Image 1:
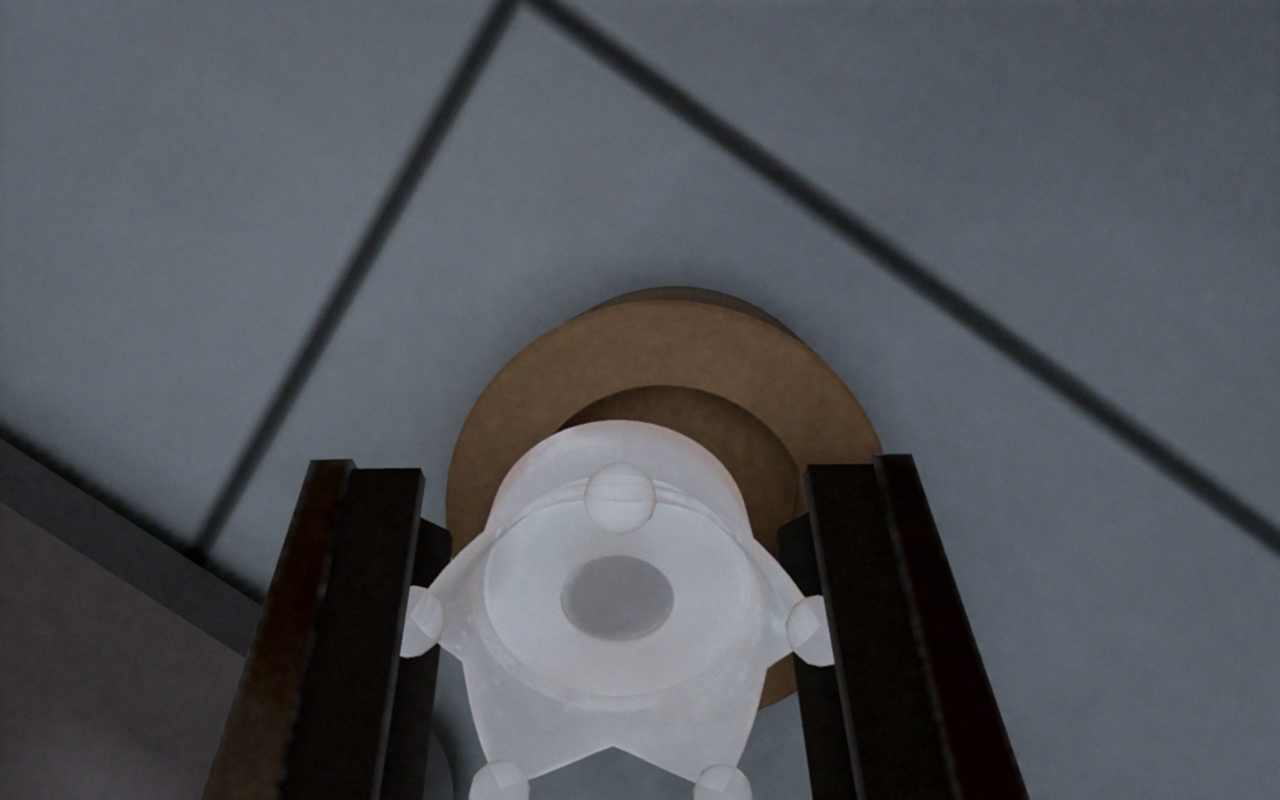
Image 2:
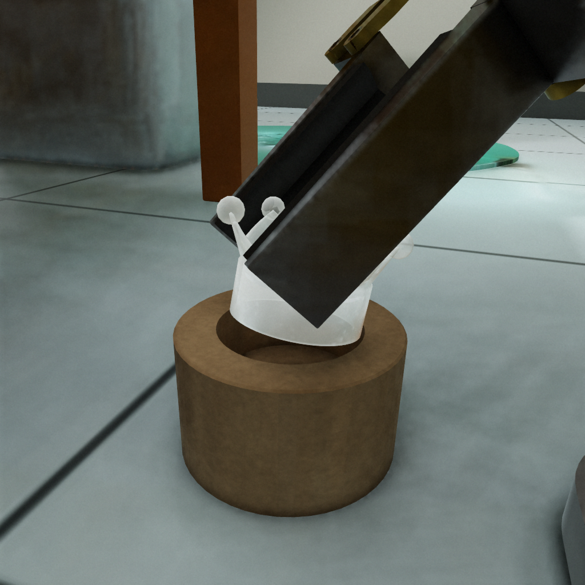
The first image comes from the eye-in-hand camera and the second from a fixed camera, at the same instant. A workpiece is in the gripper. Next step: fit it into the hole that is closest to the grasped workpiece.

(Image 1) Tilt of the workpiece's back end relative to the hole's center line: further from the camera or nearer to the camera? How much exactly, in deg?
11° further
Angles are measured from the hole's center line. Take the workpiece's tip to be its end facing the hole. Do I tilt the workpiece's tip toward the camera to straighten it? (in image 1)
No.
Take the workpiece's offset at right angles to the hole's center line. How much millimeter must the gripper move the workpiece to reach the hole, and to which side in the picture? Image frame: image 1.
6.4 mm to the right
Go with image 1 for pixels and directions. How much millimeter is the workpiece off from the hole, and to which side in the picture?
6.4 mm to the left
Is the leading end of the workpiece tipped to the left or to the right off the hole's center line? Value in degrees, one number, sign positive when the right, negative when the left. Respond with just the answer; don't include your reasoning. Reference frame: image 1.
-7
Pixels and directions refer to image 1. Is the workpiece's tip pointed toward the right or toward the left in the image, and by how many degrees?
Toward the left, 7°
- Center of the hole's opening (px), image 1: x=664, y=527
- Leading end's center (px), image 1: x=619, y=535
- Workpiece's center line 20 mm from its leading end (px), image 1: x=616, y=626
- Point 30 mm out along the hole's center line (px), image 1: x=650, y=622
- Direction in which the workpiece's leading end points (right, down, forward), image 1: [-0.01, -0.40, 0.92]
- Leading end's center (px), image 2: x=295, y=320
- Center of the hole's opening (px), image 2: x=290, y=325
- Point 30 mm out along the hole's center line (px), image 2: x=292, y=231
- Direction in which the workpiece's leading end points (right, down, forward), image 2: [-0.19, 0.95, 0.25]
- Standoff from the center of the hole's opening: 5.0 mm
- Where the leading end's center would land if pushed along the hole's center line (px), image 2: x=295, y=335
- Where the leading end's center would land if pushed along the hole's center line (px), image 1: x=622, y=523
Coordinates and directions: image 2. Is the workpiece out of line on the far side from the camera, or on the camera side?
On the camera side, 6.3 mm.
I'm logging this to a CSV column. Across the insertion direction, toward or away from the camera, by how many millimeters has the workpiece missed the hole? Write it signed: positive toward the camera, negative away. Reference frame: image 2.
6.3
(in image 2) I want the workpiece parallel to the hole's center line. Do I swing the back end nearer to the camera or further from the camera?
Nearer
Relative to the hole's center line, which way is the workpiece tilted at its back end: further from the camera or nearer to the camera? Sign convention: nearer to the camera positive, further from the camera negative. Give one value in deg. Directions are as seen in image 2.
-8
